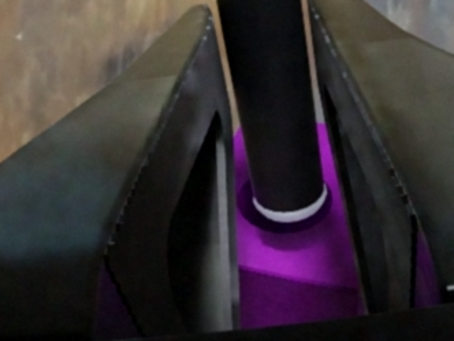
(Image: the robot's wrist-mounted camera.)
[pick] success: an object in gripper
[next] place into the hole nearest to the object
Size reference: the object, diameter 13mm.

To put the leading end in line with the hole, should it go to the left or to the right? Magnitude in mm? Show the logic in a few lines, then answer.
Leading end at [291, 204], hole at [284, 198]
Gap along the axis ≈ 7.7 mm
Pushed straight in, it lands at [292, 233]
Its miss has a component of 6.2 px to the right
Scale that way ≈ 5.18 px/mm
Offset = 6.2 / 5.18 = 1.2 mm
=> left, 1.2 mm
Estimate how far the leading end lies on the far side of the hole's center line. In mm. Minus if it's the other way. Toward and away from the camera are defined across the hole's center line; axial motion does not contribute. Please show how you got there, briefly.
Leading end at [291, 204], hole at [284, 198]
Gap along the axis ≈ 7.7 mm
Pushed straight in, it lands at [292, 233]
Its miss has a component of 35.5 px nearer to the camera
Scale that way ≈ 3.7 px/mm
Offset = 35.5 / 3.7 = 9.6 mm
=> -9.6
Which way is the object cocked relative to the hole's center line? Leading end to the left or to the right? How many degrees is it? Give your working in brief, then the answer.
Leading end at [291, 204]
30 mm back along its center line: [268, 58]
If it were straight, that would be at [287, 65]
The difference has a component of 19.1 px to the left
At about 6.43 px/mm, that's 19.1 / 6.43 = 3.0 mm
Its back end leans asin(3.0 / 30) = 6° that way, so its leading end points to the right
=> right, 6°
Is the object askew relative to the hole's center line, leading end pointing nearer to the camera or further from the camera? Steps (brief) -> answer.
If it were straight, the object would be seen about 45° from end-on
It's seen about 51° from end-on
Its back end leans 51 - 45 = 6° further from the camera, so its leading end points nearer to the camera
=> nearer
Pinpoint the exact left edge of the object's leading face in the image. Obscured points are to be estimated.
[258, 208]
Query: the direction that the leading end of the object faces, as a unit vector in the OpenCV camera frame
[0.12, 0.80, 0.58]
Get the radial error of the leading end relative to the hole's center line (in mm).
9.7 mm
